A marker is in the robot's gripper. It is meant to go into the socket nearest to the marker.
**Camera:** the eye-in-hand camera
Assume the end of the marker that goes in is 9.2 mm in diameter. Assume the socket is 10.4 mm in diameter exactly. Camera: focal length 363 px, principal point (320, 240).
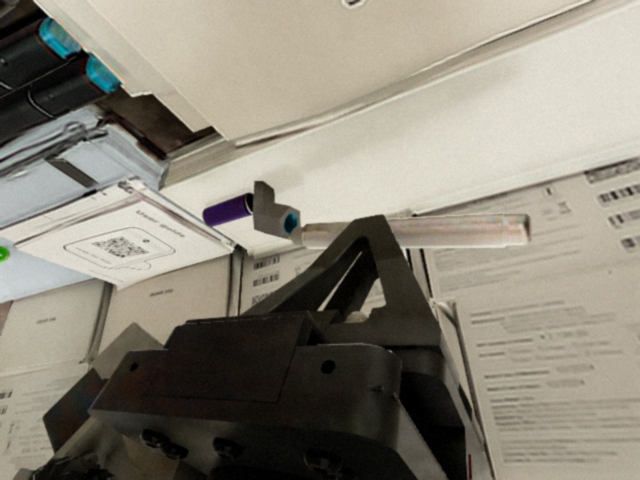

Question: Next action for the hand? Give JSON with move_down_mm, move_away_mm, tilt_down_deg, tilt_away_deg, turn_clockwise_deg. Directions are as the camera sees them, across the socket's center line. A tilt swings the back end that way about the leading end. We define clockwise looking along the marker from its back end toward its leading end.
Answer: {"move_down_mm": -6.9, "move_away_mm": 2.3, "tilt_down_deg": 12, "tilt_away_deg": 3, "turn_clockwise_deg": 0}
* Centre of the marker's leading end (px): (288, 236)
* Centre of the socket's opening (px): (290, 223)
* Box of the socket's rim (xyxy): [284, 213, 297, 233]
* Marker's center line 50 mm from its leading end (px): (378, 233)
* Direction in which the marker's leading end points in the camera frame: [-0.82, 0.02, 0.57]
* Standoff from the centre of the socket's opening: 2.5 mm
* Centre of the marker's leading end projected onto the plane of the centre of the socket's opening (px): (285, 235)
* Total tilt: 13 degrees
